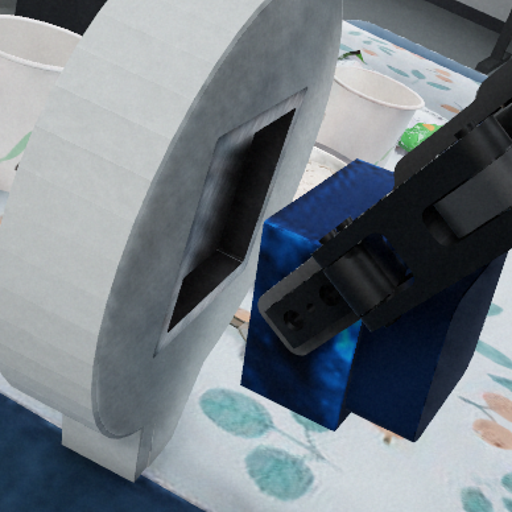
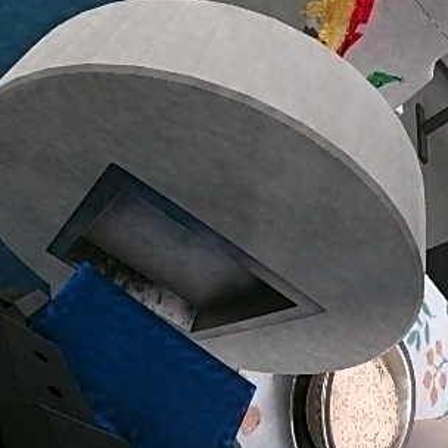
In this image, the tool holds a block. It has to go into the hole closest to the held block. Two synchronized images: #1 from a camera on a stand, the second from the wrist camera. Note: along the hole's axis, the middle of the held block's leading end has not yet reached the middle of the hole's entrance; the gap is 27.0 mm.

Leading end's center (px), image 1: (300, 269)
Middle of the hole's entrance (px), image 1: (234, 216)
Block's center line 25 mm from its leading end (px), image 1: (365, 297)
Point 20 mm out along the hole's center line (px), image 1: (286, 241)
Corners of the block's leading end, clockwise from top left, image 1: (263, 221), (358, 157), (327, 305), (239, 386)
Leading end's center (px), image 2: (132, 355)
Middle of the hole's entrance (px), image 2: (166, 278)
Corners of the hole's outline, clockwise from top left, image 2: (124, 186), (299, 305), (191, 333), (62, 254)
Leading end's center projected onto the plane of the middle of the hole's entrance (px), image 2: (162, 289)
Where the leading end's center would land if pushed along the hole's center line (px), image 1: (230, 236)
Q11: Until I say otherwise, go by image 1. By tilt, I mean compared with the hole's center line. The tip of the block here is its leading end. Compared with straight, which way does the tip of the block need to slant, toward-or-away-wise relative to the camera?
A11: Toward the camera
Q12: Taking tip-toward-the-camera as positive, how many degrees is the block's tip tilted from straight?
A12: -12 degrees
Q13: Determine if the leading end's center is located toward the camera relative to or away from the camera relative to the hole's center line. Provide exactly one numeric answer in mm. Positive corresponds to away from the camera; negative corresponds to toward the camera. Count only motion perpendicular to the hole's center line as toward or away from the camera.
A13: 8
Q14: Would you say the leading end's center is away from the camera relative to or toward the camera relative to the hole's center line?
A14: Away
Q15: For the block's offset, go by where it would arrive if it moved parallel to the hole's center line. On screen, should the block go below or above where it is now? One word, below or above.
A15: above
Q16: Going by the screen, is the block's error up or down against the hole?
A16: The error is down on the screen.
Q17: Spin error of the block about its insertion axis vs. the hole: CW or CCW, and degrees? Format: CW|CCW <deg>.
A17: CCW 6
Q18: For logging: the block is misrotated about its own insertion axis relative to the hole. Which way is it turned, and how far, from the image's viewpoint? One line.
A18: counterclockwise 6 degrees
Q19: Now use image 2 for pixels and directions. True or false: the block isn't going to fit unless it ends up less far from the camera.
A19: True
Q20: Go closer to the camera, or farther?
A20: Closer.
